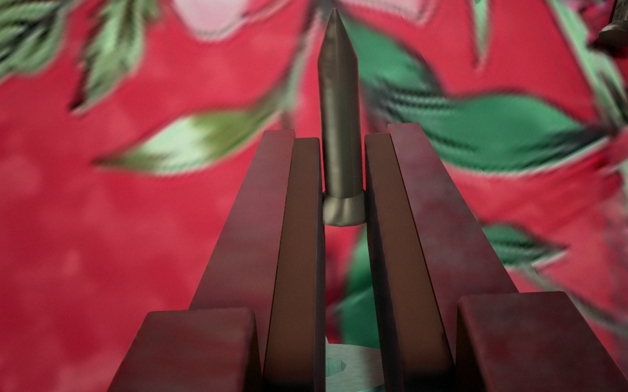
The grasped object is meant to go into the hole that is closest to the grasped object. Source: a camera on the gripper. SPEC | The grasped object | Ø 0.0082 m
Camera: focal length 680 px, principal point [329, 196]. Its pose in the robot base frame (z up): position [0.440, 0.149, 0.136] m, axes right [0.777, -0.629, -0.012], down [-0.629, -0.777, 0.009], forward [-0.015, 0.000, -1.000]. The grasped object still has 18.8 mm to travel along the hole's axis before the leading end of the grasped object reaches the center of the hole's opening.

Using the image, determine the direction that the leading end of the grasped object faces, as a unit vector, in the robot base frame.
[-0.53, -0.74, -0.42]
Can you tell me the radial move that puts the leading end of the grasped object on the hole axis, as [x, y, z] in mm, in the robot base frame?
[-5.2, 3.8, 0.1]
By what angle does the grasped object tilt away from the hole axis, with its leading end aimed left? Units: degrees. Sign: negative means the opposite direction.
-1
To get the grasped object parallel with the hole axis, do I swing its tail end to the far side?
Yes
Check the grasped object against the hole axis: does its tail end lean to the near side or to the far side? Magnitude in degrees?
Near side, 25°
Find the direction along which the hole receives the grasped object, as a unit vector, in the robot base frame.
[-0.59, -0.81, 0.00]
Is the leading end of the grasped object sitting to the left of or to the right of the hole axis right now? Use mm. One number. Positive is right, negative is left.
6
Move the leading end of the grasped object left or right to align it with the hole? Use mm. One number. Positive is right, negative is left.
-6
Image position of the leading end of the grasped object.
[345, 211]
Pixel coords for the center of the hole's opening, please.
[299, 367]
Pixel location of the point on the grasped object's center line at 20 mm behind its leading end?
[336, 47]
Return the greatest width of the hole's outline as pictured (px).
95 px
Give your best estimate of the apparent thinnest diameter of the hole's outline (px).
24 px
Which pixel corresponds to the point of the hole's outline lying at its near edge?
[298, 381]
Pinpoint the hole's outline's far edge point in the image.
[300, 356]
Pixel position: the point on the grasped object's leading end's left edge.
[311, 213]
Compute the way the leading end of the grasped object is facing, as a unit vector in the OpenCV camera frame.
[0.06, 0.90, 0.42]
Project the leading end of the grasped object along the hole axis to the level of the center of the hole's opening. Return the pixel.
[352, 365]
